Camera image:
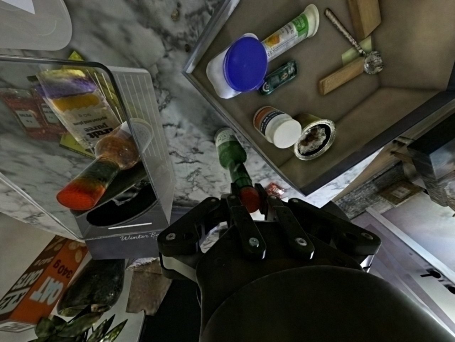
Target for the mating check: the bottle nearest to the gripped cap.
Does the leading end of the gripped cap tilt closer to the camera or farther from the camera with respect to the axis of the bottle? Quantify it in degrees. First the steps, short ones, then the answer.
Leading end at [247, 196]
10 mm back along its center line: [248, 201]
If it were straight, that would be at [249, 203]
The difference has a component of 1.9 px closer to the camera
At about 0.57 px/mm, that's 1.9 / 0.57 = 3.3 mm
Its tail end leans asin(3.3 / 10) = 19° that way, so its leading end points farther from the camera
Final answer: farther, 19°

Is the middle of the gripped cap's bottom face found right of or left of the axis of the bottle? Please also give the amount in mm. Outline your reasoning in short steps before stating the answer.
Leading end at [247, 196], bottle at [245, 191]
Gap along the axis ≈ 7.6 mm
Pushed straight on, it lands at [245, 191]
Its miss has a component of 0.2 px left
Scale that way ≈ 0.82 px/mm
Offset = 0.2 / 0.82 = 0.2 mm
Final answer: left, 0.2 mm
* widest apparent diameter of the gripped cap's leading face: 22 px
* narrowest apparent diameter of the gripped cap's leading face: 19 px
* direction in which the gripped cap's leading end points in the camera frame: [-0.04, -0.30, 0.95]
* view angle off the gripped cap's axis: 31°
